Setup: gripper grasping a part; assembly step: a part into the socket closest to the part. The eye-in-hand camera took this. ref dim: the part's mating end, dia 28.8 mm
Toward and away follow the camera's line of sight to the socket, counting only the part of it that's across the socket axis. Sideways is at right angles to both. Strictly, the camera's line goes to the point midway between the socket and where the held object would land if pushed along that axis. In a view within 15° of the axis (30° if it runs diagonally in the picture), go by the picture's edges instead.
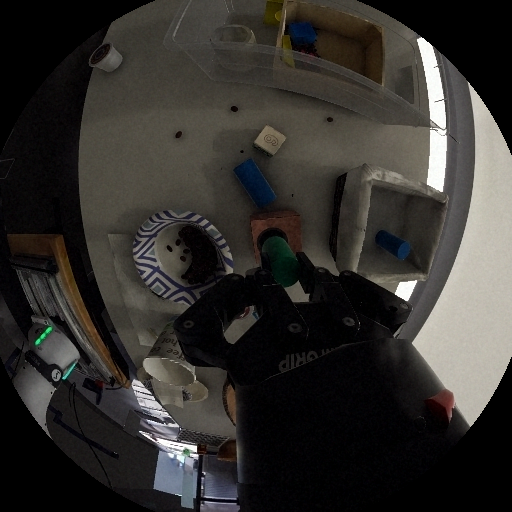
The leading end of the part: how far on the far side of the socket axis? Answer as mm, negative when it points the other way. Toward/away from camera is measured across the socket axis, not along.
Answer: -5.5
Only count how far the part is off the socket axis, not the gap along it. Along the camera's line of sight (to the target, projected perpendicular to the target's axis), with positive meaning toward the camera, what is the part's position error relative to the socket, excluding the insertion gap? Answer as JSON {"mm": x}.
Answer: {"mm": 5.5}
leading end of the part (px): [275, 248]
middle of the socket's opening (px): [272, 242]
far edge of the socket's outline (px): [276, 254]
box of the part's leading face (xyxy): [262, 236, 287, 260]
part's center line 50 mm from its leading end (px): [283, 268]
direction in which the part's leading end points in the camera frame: [-0.05, -0.38, 0.92]
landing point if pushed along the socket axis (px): [271, 238]
